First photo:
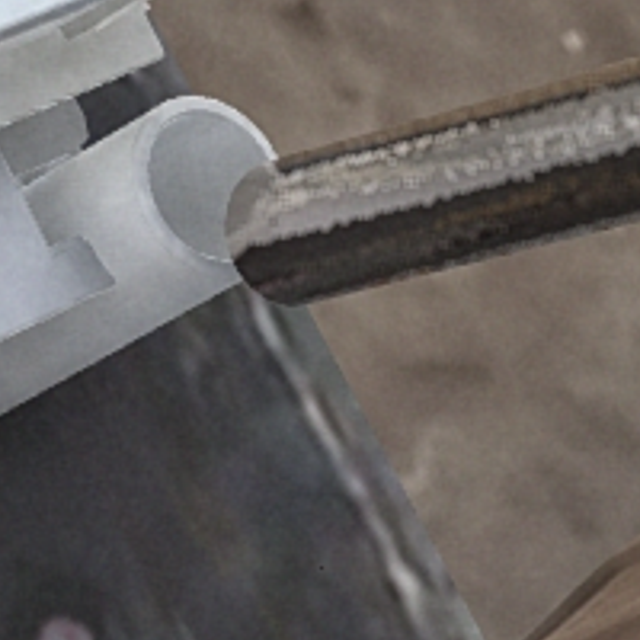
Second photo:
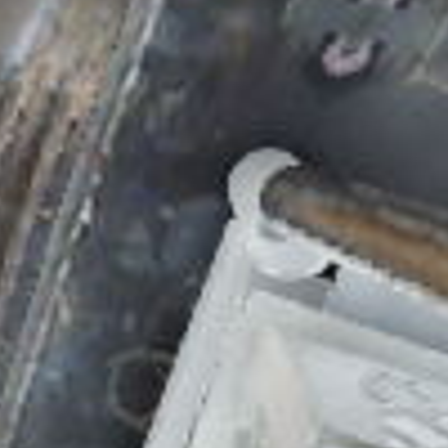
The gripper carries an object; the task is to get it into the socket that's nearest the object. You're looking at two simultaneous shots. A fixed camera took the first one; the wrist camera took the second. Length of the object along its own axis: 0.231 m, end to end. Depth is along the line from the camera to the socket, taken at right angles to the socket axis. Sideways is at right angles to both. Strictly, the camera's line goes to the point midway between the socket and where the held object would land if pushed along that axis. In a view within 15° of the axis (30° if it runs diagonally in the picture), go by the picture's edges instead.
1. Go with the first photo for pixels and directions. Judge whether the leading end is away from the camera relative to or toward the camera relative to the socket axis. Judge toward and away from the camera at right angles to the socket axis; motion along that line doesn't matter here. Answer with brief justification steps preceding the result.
The first photo: leading end at (287, 232), socket at (214, 184)
The second photo: leading end at (293, 201), socket at (292, 236)
Let g be the gap along the axis, d the offset away from the first photo's camera, and s the offset downward in the first photo
s ≈ 8.2 mm
In the first photo it looks 4.2 mm out along the axis: 0.65 g + 0.76 d - 0.01 s = 4.2
In the second photo it looks -6.6 mm out along the axis: 0.26 g - 0.66 d - 0.7 s = -6.6
Solving: g = 3.5 mm, d = 2.7 mm
Answer: Away
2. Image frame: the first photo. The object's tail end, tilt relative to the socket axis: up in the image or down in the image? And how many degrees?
Down, 8°
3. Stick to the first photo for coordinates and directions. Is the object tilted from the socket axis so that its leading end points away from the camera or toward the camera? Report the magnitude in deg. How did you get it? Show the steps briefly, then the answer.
If it were straight, the object would be seen about 41° from end-on
It's seen about 34° from end-on
Its tail end leans 41 - 34 = 7° toward the camera, so its leading end points away from the camera
Answer: Away, 7°
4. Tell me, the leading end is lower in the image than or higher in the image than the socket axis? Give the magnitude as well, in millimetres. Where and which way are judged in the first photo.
Lower, 8.2 mm
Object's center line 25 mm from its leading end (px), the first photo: (421, 197)
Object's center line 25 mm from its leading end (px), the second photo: (329, 215)
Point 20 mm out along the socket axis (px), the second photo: (304, 258)
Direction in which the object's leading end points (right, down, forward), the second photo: [-0.44, -0.01, 0.90]
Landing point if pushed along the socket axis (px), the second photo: (292, 197)
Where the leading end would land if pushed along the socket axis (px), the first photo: (269, 243)
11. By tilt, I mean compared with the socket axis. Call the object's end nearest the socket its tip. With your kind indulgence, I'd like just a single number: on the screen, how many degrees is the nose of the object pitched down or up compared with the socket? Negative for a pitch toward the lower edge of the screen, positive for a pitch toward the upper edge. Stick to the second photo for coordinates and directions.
-5°
